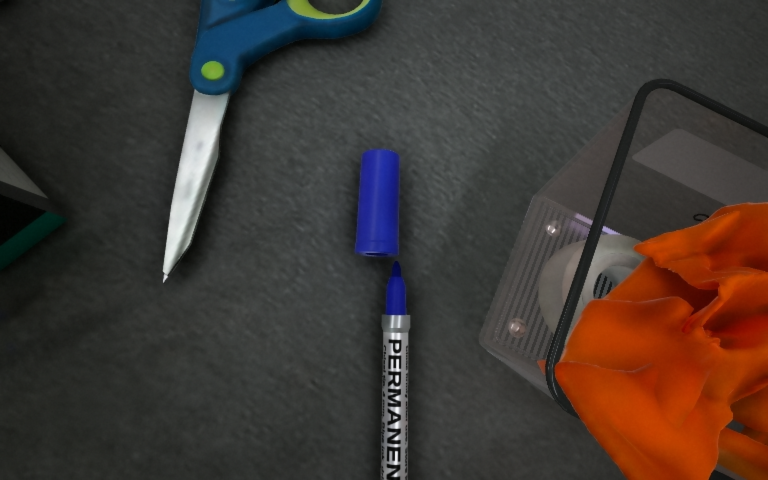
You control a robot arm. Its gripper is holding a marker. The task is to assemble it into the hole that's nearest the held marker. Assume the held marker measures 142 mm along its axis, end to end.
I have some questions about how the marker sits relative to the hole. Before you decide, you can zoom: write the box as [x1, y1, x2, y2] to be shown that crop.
[310, 210, 430, 330]
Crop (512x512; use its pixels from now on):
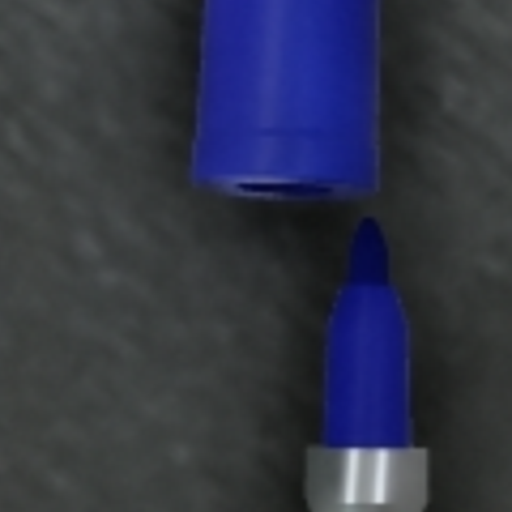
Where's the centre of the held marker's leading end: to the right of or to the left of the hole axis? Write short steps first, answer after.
Leading end at (368, 218), hole at (284, 188)
Gap along the axis ≈ 2.5 mm
Pushed straight in, it lands at (369, 194)
Its miss has a component of 85.2 px to the right
Scale that way ≈ 9.76 px/mm
Offset = 85.2 / 9.76 = 8.7 mm
Answer: Right
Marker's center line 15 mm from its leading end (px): (367, 366)
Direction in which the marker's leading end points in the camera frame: [0.02, -0.98, 0.19]
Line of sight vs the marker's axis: 83°
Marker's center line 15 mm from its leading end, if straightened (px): (363, 366)
